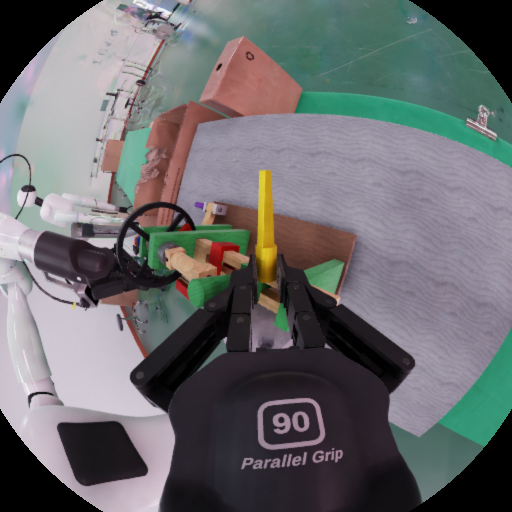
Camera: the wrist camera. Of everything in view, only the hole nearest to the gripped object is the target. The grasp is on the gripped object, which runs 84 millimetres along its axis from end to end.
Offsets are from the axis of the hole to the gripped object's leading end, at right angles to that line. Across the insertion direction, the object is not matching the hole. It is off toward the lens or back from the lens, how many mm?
Back from the lens, 3 mm.
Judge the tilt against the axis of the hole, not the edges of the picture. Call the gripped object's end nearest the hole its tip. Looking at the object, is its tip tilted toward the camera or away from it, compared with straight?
toward
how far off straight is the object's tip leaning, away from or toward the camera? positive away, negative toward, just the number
-11°
